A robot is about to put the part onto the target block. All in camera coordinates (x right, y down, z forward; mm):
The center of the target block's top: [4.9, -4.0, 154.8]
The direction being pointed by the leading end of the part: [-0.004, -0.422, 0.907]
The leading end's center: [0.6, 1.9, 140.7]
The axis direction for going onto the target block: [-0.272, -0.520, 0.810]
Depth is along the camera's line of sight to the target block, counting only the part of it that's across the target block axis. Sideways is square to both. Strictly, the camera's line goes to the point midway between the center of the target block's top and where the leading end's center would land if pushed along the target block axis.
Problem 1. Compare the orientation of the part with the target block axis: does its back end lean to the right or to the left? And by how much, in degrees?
Left, 11 deg

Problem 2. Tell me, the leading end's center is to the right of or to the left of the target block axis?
Left

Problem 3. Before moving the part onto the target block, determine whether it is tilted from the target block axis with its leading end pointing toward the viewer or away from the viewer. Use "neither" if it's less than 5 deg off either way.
Away

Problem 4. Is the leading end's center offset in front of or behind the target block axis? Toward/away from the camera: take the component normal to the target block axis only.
In front
